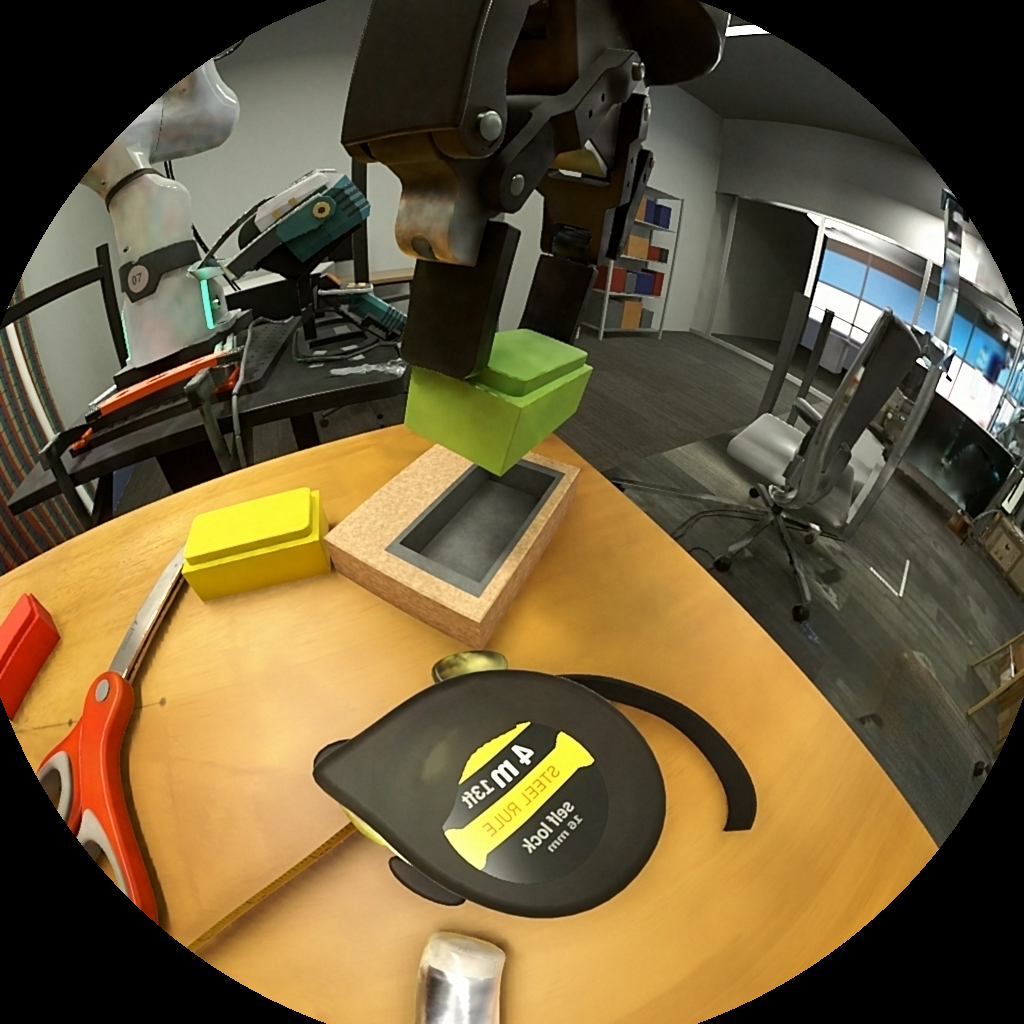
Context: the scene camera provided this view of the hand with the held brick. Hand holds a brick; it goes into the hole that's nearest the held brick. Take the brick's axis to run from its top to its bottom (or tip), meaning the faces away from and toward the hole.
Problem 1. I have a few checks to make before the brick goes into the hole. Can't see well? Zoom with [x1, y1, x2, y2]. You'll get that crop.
[250, 310, 590, 650]
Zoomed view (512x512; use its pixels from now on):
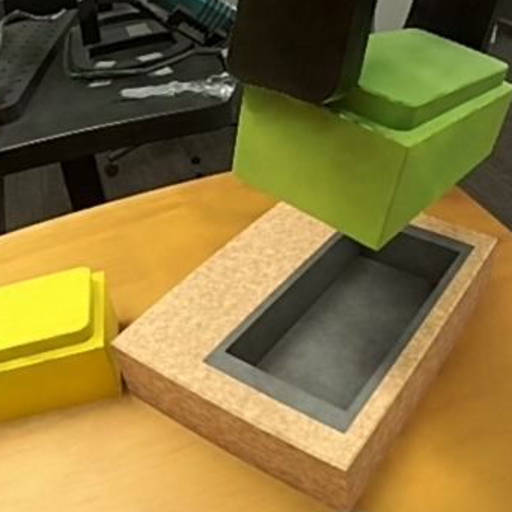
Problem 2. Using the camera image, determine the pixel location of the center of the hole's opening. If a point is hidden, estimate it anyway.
(354, 296)
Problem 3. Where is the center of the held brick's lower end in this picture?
(382, 160)
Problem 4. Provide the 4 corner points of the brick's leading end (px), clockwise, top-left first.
(229, 175), (386, 106), (490, 153), (377, 251)
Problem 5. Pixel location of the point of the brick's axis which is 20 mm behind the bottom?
(408, 75)
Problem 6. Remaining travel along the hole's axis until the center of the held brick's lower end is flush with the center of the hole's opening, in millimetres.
39.0 mm
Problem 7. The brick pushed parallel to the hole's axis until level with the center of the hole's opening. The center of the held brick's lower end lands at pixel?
(375, 296)
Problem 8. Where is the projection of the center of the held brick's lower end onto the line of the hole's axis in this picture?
(357, 159)
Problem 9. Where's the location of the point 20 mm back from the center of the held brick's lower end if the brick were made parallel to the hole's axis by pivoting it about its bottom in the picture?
(387, 72)
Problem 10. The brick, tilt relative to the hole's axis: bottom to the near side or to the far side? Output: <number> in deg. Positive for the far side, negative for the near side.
-2
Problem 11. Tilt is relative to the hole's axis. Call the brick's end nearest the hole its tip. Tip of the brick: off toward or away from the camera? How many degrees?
Toward, 2°
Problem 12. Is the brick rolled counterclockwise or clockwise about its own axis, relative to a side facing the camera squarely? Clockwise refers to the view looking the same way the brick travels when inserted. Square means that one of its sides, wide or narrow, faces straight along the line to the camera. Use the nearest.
clockwise
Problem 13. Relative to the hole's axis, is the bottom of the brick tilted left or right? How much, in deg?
left, 12 degrees
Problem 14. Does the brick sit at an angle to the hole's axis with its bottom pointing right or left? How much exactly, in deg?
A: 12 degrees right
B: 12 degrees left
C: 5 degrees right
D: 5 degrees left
B
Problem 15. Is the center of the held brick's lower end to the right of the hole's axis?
yes
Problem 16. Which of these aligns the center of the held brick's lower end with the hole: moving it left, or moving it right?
left
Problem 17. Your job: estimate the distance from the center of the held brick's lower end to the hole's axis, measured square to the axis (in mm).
5.5 mm
